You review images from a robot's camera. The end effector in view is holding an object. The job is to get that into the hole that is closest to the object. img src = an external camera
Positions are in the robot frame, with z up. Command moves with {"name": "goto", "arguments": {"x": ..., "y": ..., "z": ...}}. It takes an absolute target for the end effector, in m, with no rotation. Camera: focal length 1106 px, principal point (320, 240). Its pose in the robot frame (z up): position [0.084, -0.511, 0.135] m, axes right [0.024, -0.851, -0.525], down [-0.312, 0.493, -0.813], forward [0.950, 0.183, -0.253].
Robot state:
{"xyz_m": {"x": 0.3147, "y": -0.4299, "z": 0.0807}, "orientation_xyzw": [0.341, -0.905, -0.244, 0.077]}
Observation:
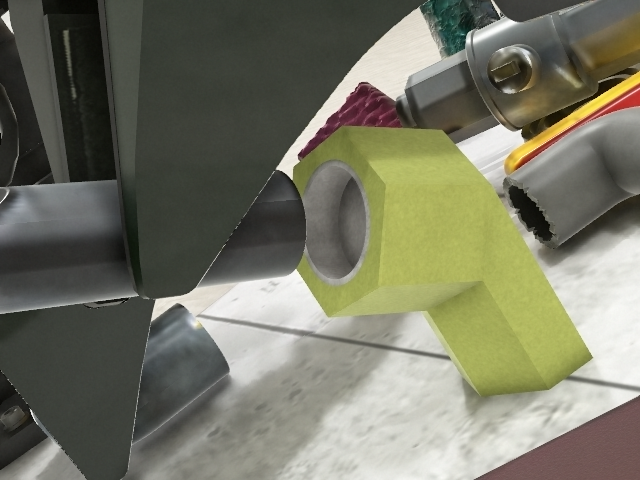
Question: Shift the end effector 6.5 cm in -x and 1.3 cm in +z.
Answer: {"name": "goto", "arguments": {"x": 0.2497, "y": -0.4299, "z": 0.0937}}
